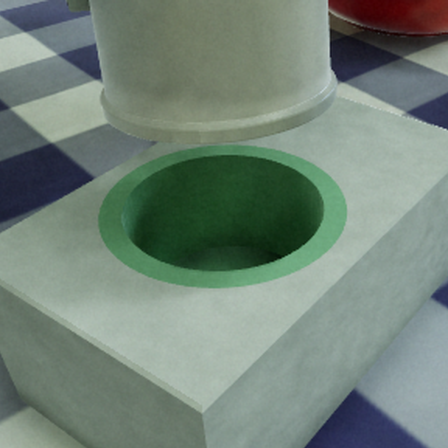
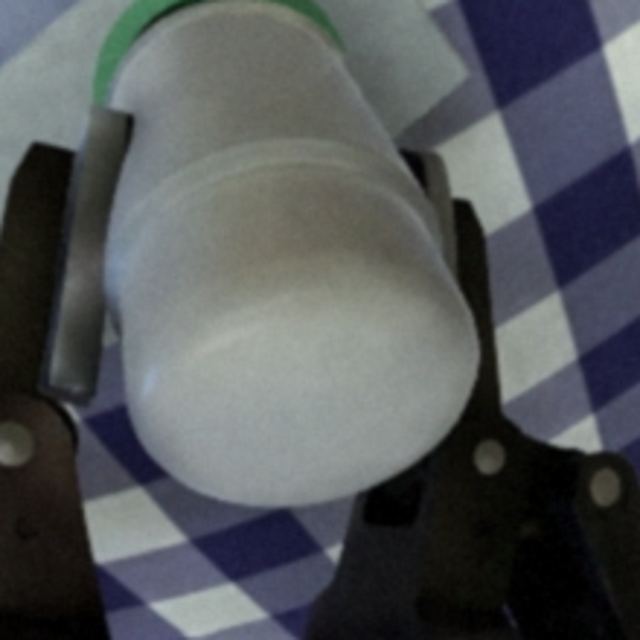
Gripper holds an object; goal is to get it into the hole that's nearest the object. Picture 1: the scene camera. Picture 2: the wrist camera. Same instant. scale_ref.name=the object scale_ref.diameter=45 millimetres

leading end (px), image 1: (220, 96)
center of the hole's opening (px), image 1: (223, 206)
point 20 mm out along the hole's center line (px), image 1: (217, 125)
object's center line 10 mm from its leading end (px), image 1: (214, 42)
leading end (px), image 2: (233, 122)
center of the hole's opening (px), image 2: (224, 97)
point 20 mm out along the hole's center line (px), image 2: (231, 126)
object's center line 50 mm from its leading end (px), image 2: (282, 302)
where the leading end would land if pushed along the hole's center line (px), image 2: (222, 82)
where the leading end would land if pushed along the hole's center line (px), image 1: (227, 214)
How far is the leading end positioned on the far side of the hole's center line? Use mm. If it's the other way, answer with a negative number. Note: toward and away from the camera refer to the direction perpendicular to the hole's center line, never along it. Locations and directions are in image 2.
-3.3
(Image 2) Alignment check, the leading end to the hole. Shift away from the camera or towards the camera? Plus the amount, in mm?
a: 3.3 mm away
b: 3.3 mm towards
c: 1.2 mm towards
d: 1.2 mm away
a
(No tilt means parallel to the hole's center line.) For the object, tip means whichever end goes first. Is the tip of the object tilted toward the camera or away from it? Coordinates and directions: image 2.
toward
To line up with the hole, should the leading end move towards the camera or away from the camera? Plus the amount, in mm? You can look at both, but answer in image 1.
away, 3.2 mm
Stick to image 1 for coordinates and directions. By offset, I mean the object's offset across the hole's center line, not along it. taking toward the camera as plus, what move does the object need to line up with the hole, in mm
-3.2 mm
